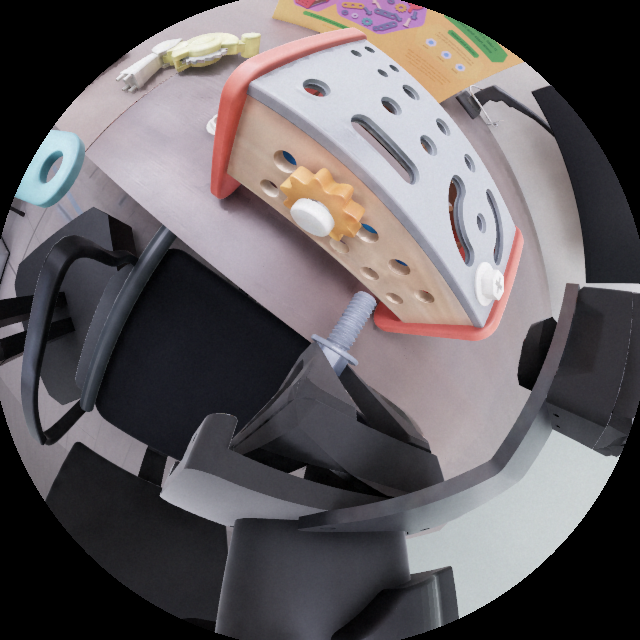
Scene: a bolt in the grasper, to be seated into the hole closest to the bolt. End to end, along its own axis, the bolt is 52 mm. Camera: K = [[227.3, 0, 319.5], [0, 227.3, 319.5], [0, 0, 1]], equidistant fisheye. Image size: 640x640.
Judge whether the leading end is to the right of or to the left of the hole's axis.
Left

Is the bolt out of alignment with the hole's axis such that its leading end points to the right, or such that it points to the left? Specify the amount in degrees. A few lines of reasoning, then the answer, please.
Leading end at [367, 297]
30 mm back along its center line: [343, 336]
If it were straight, that would be at [345, 337]
The difference has a component of 2.3 px to the left
At about 1.64 px/mm, that's 2.3 / 1.64 = 1.4 mm
Its back end leans asin(1.4 / 30) = 3° that way, so its leading end points to the right
Final answer: 3° right

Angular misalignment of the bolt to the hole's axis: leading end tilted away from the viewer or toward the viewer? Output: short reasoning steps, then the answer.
If it were straight, the bolt would be seen about 66° from end-on
It's seen about 70° from end-on
Its back end leans 70 - 66 = 4° away from the viewer, so its leading end points toward the viewer
Final answer: Toward

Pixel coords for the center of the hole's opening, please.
[398, 267]

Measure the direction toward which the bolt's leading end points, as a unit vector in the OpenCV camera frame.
[0.54, -0.83, 0.16]

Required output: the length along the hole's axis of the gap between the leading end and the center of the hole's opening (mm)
33.8
